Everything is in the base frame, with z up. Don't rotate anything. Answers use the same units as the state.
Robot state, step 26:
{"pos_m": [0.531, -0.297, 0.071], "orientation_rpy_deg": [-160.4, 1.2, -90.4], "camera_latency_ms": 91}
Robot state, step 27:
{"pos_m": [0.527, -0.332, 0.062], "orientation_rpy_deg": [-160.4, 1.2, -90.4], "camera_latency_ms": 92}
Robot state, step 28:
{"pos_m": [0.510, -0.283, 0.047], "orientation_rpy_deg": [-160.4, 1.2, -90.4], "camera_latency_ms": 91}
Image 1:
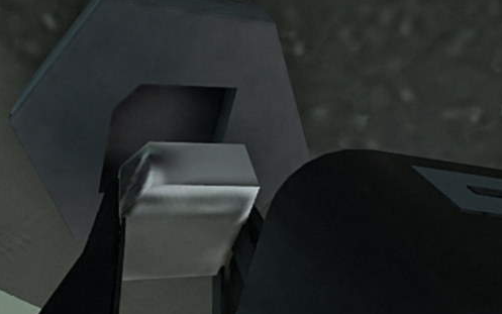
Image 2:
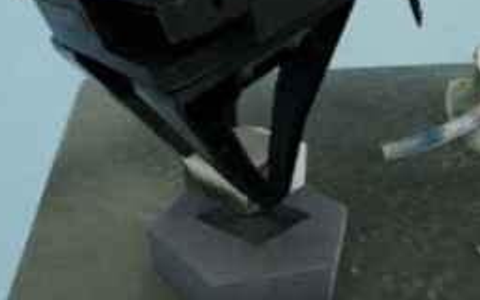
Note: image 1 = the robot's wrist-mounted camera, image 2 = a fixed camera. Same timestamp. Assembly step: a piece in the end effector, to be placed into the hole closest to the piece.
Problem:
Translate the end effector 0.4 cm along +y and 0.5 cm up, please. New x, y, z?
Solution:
[0.510, -0.279, 0.052]
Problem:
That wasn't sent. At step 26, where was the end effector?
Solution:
[0.531, -0.297, 0.071]
